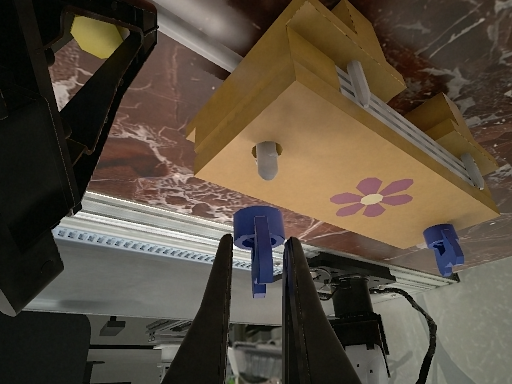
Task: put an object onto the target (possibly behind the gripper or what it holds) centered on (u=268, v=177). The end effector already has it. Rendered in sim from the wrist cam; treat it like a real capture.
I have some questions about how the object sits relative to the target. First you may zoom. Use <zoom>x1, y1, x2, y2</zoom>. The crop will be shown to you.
<zoom>180, 140, 320, 280</zoom>
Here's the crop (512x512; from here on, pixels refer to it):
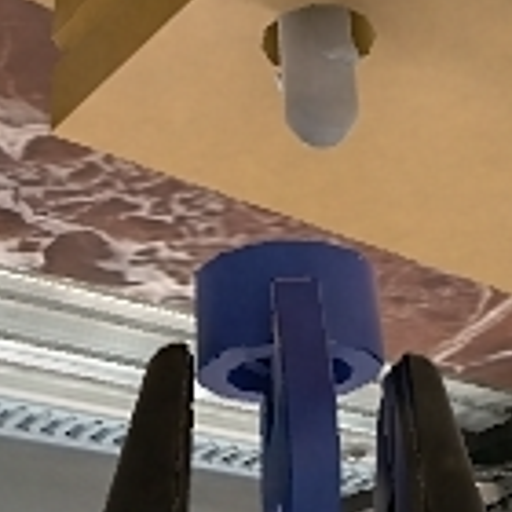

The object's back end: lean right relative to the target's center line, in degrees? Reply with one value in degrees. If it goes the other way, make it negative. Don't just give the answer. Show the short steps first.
Leading end at (284, 275)
20 mm back along its center line: (293, 442)
If it were straight, that would be at (294, 439)
The difference has a component of 1.3 px left
At about 9.14 px/mm, that's 1.3 / 9.14 = 0.1 mm
Its back end leans asin(0.1 / 20) = 0° that way
So: 0

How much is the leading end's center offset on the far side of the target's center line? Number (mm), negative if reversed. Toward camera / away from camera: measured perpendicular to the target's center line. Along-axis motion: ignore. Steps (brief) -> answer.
Leading end at (284, 275), target at (324, 138)
Gap along the axis ≈ 16.2 mm
Pushed straight on, it lands at (276, 159)
Its miss has a component of 17.4 px to the far side
Scale that way ≈ 4.4 px/mm
Offset = 17.4 / 4.4 = 4.0 mm
So: 4.0

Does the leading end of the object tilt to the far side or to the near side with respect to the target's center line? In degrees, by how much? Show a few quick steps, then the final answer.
If it were straight, the object would be seen about 63° from end-on
It's seen about 67° from end-on
Its back end leans 67 - 63 = 4° to the far side, so its leading end points to the near side
So: near side, 4°

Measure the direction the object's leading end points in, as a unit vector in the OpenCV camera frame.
[-0.05, -0.89, 0.46]

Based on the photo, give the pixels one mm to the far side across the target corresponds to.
4.5

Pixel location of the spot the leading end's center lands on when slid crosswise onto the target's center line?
(334, 255)

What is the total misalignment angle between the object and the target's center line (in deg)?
3°
